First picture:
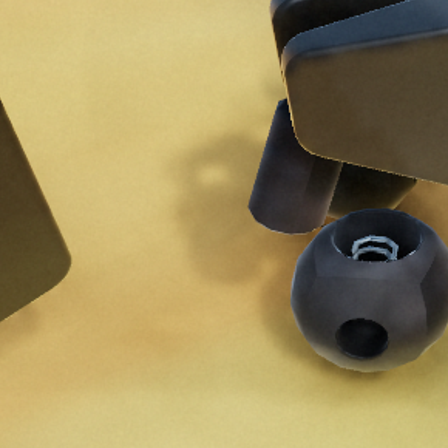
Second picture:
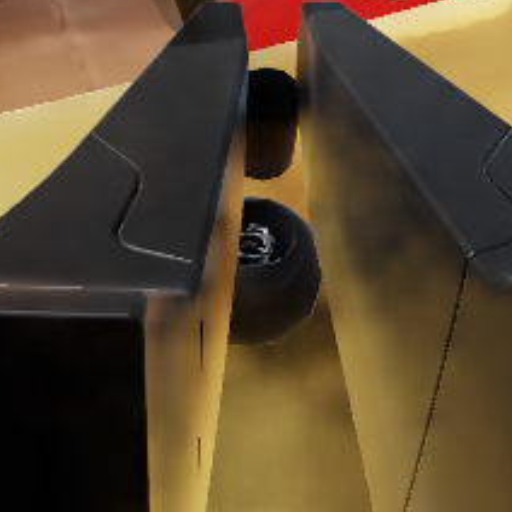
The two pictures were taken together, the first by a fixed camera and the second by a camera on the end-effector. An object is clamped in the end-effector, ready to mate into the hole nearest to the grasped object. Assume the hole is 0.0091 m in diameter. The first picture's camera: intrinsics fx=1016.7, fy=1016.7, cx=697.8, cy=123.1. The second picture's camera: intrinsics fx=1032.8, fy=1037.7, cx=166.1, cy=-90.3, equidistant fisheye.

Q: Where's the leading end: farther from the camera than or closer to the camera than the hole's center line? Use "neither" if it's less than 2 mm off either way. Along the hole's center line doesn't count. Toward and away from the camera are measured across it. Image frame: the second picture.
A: Farther
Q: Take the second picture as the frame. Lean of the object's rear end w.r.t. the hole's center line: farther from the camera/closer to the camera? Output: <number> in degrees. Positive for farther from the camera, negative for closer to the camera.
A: -14
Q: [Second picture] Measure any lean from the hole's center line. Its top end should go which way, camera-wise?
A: Away from the camera.
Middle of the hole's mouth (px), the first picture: [378, 235]
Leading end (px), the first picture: [286, 214]
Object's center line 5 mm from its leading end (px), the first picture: [298, 174]
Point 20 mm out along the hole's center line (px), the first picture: [383, 71]
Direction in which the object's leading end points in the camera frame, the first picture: [-0.40, 0.84, 0.38]
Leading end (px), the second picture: [261, 154]
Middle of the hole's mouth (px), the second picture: [254, 232]
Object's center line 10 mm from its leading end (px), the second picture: [266, 107]
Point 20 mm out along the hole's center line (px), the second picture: [272, 101]
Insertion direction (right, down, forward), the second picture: [-0.03, 0.85, 0.53]
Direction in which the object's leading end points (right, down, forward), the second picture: [0.01, 0.70, 0.71]
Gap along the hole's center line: 3 mm
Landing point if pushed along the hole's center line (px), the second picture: [258, 173]
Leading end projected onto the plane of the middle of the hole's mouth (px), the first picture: [286, 240]
